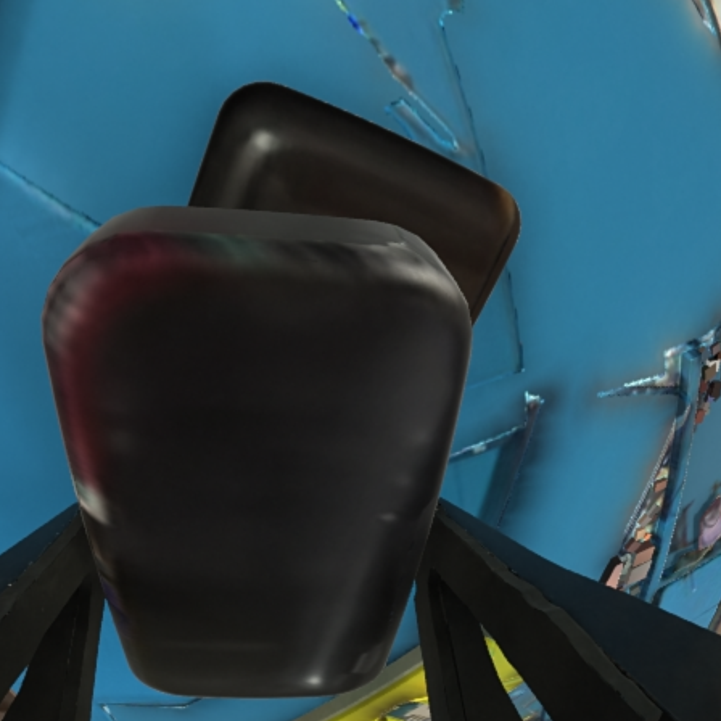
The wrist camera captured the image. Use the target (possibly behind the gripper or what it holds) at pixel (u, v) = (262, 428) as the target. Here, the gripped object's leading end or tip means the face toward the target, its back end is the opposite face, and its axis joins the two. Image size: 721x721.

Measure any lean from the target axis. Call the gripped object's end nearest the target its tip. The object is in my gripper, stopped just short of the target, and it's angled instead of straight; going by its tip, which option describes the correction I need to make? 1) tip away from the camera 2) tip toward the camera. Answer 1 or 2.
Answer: 1
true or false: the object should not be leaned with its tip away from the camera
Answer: false
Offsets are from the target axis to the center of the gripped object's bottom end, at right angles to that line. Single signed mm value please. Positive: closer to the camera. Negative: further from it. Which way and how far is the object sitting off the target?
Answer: -7
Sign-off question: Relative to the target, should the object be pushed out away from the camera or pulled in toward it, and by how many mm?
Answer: In toward the camera, 7 mm
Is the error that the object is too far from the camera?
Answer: Yes
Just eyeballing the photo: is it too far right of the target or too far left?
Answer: It's too far right.
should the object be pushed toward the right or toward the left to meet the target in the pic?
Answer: toward the left
